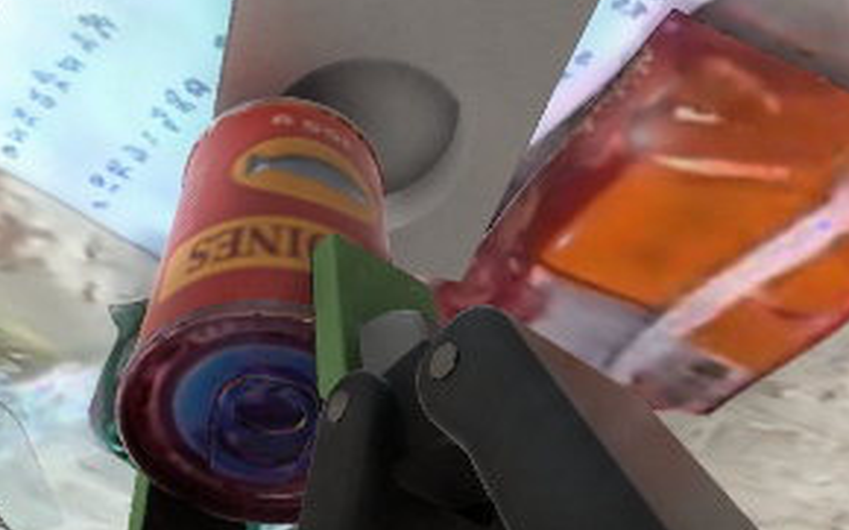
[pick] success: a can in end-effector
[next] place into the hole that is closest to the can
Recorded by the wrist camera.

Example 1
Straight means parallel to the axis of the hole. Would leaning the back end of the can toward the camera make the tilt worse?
Yes

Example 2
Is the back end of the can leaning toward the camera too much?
Yes

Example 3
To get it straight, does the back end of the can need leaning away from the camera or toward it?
Away from the camera

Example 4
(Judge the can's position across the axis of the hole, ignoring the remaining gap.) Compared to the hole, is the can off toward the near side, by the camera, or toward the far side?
Toward the far side, 8.2 mm.

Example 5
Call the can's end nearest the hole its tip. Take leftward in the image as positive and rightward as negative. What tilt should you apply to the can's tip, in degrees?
2°

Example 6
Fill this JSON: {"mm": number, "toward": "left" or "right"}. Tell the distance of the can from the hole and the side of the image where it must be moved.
{"mm": 21.6, "toward": "right"}
